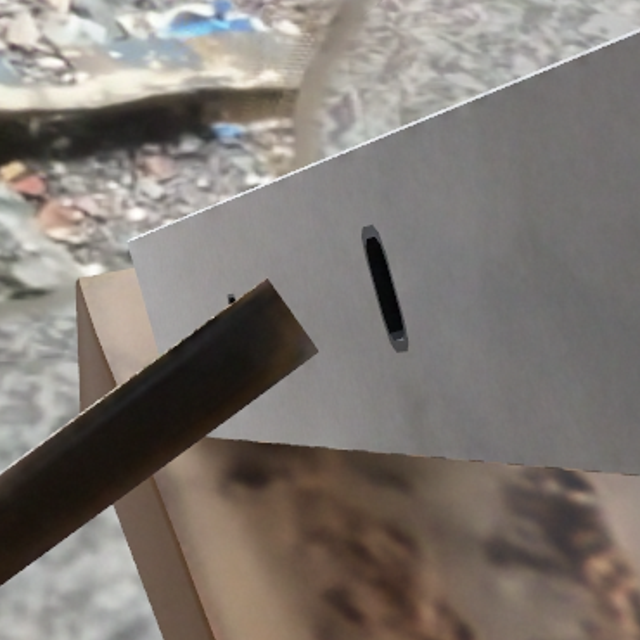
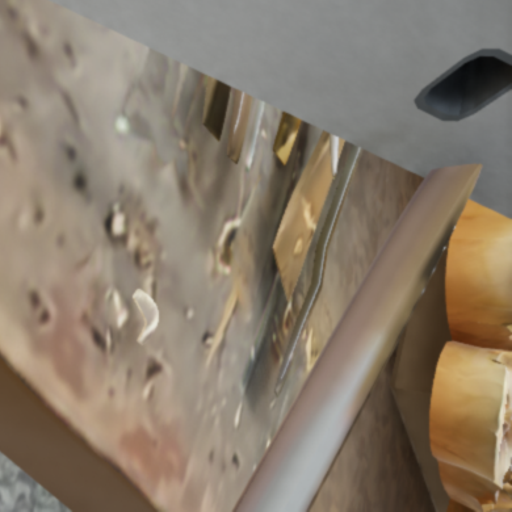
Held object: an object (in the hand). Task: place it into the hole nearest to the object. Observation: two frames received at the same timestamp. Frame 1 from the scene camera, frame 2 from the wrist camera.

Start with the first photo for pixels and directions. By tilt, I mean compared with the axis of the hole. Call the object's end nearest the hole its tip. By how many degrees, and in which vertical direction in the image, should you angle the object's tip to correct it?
20° down
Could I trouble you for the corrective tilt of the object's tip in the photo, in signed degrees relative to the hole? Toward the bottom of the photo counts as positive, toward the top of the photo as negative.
+20°
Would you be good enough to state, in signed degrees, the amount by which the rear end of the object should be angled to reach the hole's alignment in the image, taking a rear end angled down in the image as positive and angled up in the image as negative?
-20°
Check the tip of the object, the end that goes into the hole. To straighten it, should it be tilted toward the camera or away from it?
Away from it
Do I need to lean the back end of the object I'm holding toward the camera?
Yes.
